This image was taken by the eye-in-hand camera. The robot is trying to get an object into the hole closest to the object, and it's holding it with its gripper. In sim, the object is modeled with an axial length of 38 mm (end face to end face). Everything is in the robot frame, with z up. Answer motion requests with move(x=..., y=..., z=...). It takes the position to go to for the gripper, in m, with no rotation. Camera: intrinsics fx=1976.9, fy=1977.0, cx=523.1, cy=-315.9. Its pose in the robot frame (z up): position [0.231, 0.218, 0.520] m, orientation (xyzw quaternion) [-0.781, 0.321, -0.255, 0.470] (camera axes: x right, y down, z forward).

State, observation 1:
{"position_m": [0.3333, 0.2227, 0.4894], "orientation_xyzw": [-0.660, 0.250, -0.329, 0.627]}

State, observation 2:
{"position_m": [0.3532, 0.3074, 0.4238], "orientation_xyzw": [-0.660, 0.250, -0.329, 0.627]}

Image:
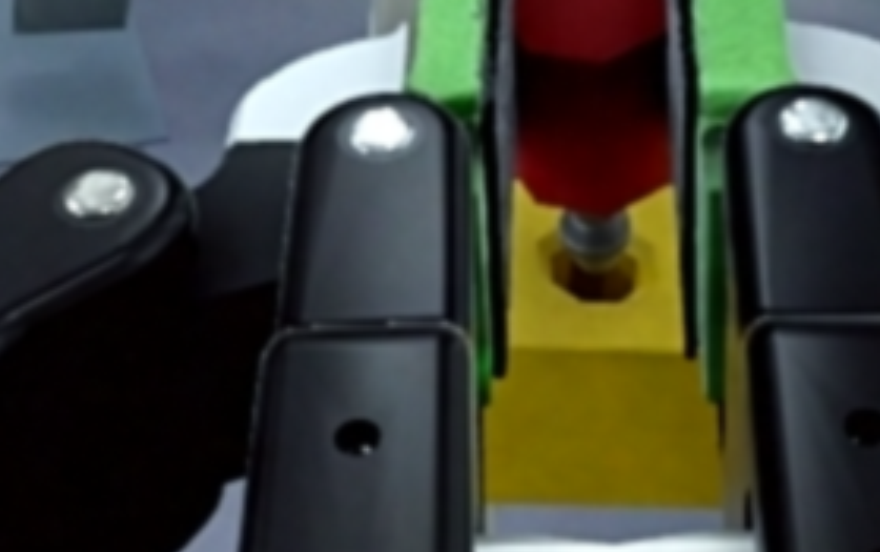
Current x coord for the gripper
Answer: 0.3532
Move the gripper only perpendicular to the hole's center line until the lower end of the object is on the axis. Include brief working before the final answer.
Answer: Now at [0.3532, 0.3074, 0.4238]
Move by [0.0018, 0.0011, 0.0000]
x: 0.3532 + 0.0018 = 0.3550
y: 0.3074 + 0.0011 = 0.3085
z: 0.4238 + 0.0000 = 0.4238
Final answer: move(x=0.3550, y=0.3085, z=0.4238)
